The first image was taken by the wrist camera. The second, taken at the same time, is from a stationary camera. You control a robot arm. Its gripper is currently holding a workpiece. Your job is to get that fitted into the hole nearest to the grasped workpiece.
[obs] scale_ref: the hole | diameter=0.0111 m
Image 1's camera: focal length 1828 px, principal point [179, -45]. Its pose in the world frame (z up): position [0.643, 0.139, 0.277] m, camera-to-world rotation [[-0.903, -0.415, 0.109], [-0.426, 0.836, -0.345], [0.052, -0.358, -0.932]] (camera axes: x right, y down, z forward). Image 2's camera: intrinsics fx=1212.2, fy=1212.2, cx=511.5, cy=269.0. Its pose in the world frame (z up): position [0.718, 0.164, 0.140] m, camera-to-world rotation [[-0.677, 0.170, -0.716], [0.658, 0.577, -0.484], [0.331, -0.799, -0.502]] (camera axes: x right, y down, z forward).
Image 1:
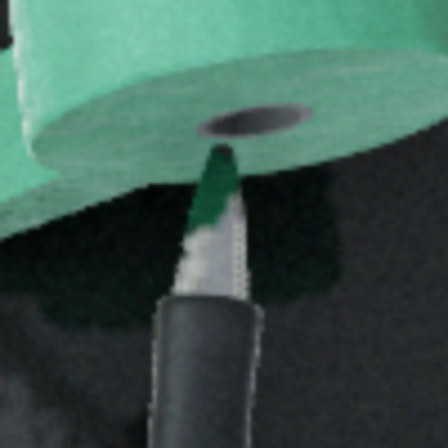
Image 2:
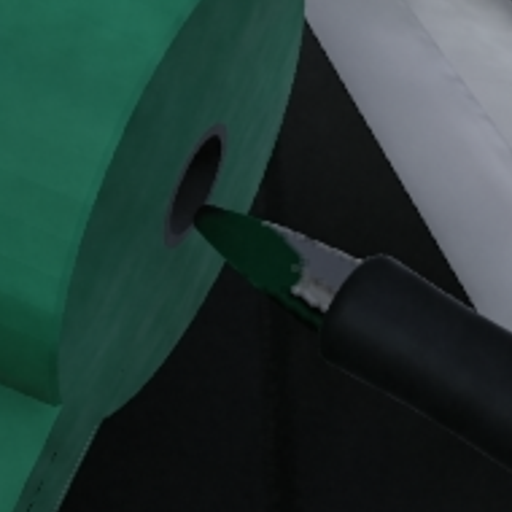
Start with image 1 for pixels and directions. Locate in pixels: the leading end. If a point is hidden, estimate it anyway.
[222, 147]
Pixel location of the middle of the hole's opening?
[254, 122]
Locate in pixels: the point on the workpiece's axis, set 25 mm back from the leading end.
[204, 366]
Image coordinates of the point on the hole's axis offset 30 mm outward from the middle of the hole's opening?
[297, 383]
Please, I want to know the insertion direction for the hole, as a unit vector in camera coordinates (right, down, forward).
[-0.14, -0.93, 0.35]
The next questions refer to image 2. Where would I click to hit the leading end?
[200, 215]
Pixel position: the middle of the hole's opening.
[196, 185]
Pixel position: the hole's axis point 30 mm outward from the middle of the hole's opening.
[468, 299]
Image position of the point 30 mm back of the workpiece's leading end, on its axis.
[455, 366]
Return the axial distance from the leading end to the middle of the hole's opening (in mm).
2 mm
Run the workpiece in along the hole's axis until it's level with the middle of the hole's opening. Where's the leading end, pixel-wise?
[177, 205]
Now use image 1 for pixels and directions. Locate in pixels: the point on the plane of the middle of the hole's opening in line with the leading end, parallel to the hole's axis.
[219, 127]
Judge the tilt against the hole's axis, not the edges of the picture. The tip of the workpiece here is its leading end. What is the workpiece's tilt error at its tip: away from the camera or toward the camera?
The tip is off by 2° away from the camera.
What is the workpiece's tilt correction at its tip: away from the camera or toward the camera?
The tip needs 2° toward the camera.
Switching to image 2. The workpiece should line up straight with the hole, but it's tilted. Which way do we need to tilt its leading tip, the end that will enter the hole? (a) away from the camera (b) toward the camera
b
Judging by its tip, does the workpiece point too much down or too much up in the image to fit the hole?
up
